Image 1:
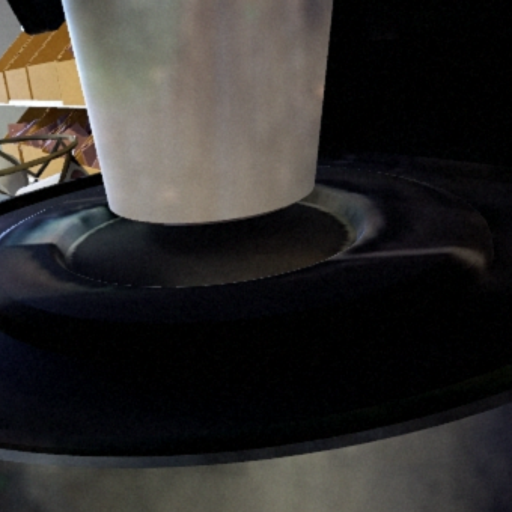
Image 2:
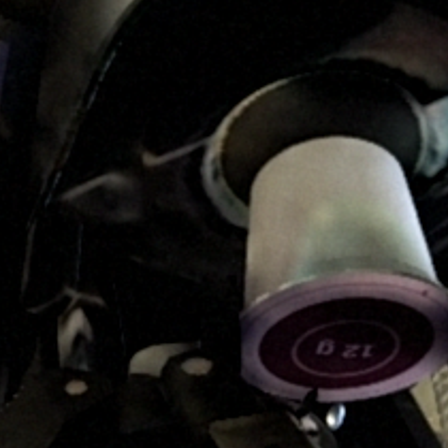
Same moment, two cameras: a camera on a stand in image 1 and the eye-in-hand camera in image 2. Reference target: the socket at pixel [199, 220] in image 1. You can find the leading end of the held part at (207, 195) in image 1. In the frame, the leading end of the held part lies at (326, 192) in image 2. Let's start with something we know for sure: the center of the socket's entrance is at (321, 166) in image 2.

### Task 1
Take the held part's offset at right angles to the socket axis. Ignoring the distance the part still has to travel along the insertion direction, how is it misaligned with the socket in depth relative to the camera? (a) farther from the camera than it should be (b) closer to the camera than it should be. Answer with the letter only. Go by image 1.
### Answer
a
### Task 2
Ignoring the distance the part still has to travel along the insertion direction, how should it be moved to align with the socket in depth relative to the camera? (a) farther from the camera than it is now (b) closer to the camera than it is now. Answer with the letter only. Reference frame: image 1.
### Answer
b
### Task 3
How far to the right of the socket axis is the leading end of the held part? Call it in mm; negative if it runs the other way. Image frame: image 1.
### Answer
2
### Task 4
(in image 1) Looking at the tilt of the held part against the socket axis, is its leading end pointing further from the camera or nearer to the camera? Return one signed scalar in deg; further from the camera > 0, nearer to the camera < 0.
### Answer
-0.1
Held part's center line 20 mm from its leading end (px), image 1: (198, 84)
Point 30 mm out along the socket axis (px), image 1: (183, 43)
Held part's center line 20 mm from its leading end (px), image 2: (334, 257)
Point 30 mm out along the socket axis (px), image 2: (335, 266)
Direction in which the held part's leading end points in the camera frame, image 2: [-0.03, -0.85, 0.52]
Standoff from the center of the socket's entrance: 3 mm
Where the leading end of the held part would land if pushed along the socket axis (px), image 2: (325, 183)
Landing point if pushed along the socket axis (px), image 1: (208, 210)
